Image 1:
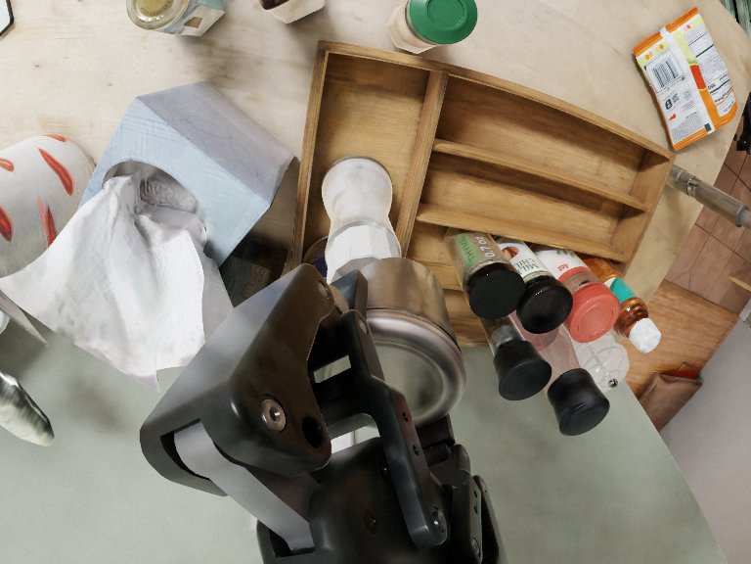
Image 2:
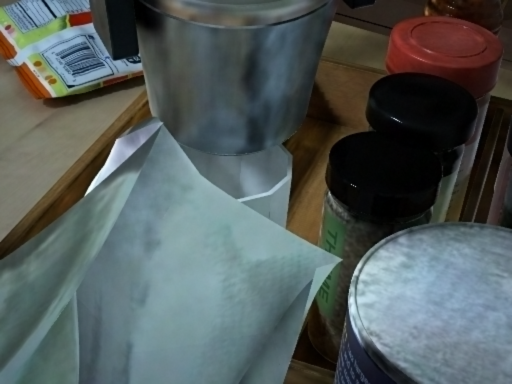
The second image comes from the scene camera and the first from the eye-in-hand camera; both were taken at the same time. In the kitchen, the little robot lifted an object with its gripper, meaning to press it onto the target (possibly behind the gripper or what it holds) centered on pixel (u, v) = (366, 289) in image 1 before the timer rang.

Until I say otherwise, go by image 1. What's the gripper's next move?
Swing the object's tail end 11° right, pivoting on its leading end. Shift the object 15 mm left. Then push it straight on.
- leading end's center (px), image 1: (396, 298)
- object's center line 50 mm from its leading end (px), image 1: (387, 367)
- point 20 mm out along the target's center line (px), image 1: (368, 311)
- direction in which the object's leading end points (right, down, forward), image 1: [0.12, -0.53, 0.84]
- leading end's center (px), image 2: (228, 100)
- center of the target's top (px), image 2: (222, 159)
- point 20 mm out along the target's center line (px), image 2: (226, 102)
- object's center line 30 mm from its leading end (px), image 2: (231, 21)
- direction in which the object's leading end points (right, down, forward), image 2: [-0.04, 0.68, 0.73]
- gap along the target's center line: 12 mm
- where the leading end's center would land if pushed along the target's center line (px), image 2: (226, 132)
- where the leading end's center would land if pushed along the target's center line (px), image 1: (394, 285)
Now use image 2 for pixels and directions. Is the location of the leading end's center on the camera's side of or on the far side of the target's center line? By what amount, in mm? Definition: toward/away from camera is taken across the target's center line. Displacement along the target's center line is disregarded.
far side, 15 mm
